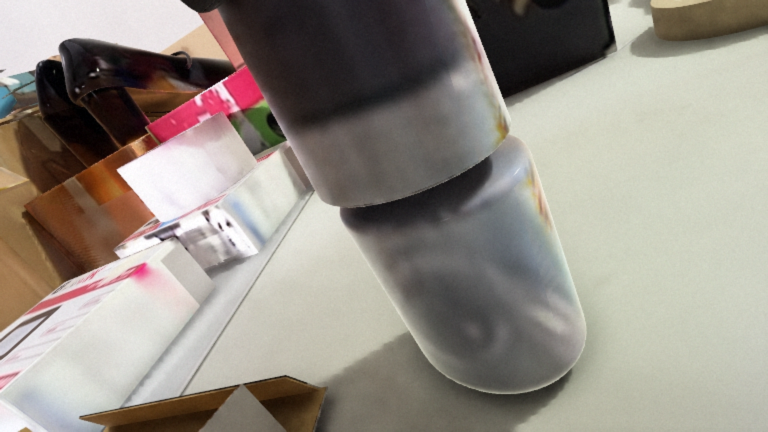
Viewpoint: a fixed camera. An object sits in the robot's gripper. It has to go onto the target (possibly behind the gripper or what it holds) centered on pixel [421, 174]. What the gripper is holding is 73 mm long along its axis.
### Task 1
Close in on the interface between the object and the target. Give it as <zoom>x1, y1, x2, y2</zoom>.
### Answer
<zoom>290, 0, 620, 330</zoom>
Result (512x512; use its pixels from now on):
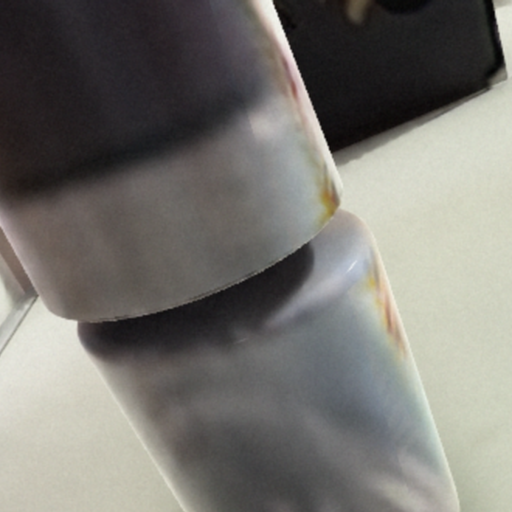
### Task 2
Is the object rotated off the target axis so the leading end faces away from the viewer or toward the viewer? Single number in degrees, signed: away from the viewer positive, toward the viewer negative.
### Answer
0
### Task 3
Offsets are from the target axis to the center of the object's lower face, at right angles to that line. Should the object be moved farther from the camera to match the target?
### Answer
No
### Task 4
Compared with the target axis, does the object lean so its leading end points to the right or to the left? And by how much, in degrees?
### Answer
left, 1 degree
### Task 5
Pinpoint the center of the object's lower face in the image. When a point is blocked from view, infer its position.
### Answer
(177, 241)
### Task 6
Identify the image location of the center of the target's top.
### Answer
(203, 270)
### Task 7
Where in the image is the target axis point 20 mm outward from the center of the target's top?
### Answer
(141, 141)
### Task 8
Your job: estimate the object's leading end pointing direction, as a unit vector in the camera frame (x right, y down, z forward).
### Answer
[0.43, 0.80, 0.41]
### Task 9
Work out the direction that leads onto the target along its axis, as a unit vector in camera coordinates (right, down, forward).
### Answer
[0.45, 0.80, 0.40]
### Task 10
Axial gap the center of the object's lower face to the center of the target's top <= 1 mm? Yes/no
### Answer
no
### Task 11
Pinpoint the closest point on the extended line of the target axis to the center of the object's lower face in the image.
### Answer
(187, 238)
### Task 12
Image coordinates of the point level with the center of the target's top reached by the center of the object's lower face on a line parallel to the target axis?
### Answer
(193, 273)
